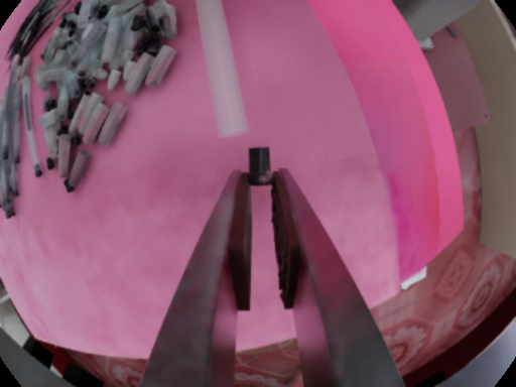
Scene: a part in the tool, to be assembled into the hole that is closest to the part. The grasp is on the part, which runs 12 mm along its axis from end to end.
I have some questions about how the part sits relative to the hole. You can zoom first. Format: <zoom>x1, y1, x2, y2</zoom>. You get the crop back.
<zoom>210, 100, 320, 210</zoom>
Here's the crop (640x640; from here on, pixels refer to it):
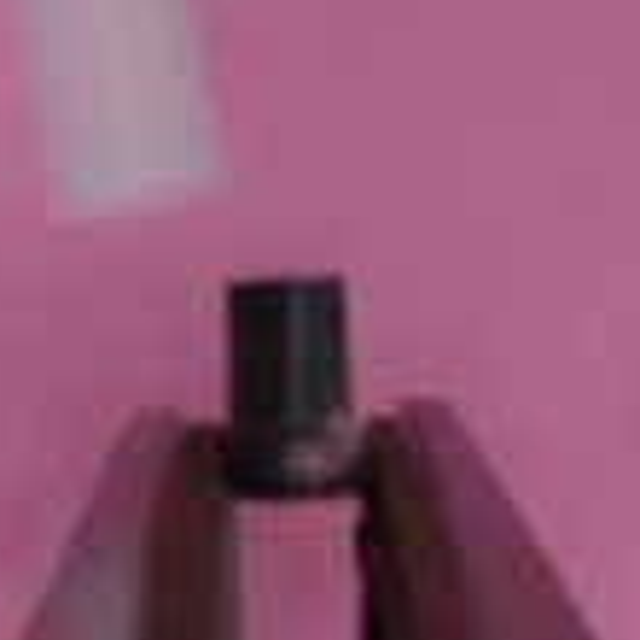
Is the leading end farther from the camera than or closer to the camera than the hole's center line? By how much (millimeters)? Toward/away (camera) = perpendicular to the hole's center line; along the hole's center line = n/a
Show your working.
Leading end at (284,282), hole at (139,199)
Gap along the axis ≈ 5.9 mm
Pushed straight in, it lands at (263,180)
Its miss has a component of 6.5 px farther from the camera
Scale that way ≈ 2.45 px/mm
Offset = 6.5 / 2.45 = 2.7 mm
Final answer: Farther, 2.7 mm
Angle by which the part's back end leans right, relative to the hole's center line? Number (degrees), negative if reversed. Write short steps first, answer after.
Leading end at (284,282)
10 mm back along its center line: (292,459)
If it were straight, that would be at (319,456)
The difference has a component of 26.8 px left
At about 17.58 px/mm, that's 26.8 / 17.58 = 1.5 mm
Its back end leans asin(1.5 / 10) = 9° that way, so its leading end points right
Final answer: -9
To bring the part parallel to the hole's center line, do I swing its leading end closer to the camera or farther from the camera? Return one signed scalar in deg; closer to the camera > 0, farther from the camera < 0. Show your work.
If it were straight, the part would be seen about 87° from end-on
It's seen about 86° from end-on
Its back end leans 87 - 86 = 1° closer to the camera, so its leading end points farther from the camera
Final answer: 1
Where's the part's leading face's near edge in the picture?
(287,277)
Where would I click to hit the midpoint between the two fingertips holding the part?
(295,570)
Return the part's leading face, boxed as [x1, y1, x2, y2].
[221, 277, 347, 287]
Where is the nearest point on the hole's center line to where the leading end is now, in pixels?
(161,305)
